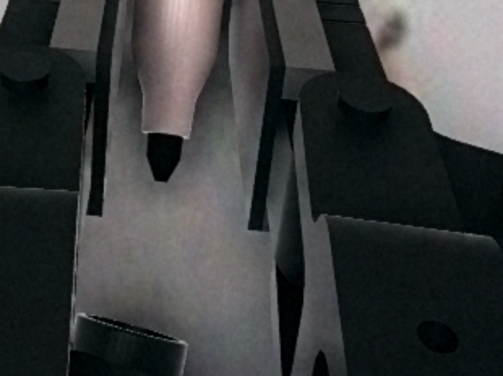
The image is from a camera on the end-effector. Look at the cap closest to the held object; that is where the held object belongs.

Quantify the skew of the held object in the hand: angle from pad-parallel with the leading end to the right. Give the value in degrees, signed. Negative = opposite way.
-2

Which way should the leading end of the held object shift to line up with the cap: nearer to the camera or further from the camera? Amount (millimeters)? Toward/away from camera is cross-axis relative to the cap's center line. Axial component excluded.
Hard to tell from this view: probably between 2.0 mm further and 17.0 mm further. A closer look or another angle would help.

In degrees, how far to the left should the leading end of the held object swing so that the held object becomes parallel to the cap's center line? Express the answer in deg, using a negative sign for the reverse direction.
6
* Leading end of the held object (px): (160, 181)
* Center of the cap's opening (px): (131, 327)
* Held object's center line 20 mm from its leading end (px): (175, 31)
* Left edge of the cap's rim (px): (84, 314)
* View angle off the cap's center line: 87°
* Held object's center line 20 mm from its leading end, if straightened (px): (190, 35)
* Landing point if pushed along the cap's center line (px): (130, 332)
